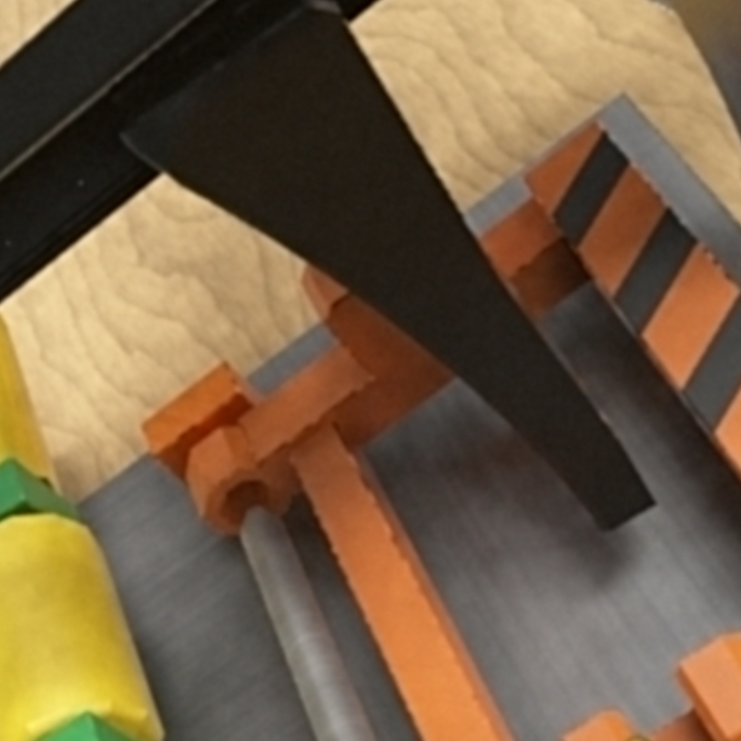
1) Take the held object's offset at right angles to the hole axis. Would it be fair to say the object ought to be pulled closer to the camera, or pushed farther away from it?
pushed
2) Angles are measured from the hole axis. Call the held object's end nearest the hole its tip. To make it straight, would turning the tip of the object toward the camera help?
Yes
